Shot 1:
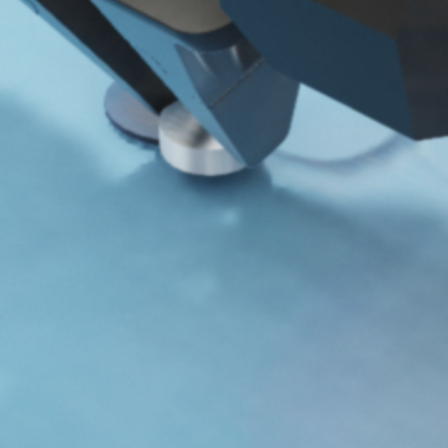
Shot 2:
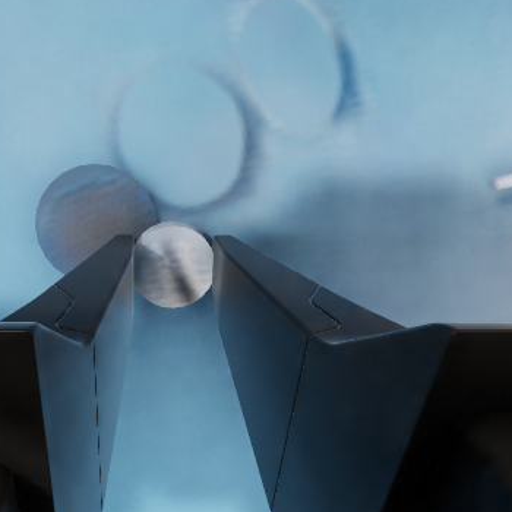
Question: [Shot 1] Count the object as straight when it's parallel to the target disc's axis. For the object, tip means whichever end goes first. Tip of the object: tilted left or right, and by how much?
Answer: Right by 2°
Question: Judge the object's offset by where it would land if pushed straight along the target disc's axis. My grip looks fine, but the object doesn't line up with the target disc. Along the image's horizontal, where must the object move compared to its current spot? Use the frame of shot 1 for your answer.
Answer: To the left of it.
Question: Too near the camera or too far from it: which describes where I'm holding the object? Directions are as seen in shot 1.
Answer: Too near the camera.
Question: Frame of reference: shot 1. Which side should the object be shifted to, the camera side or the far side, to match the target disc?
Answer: The far side, 19 mm.
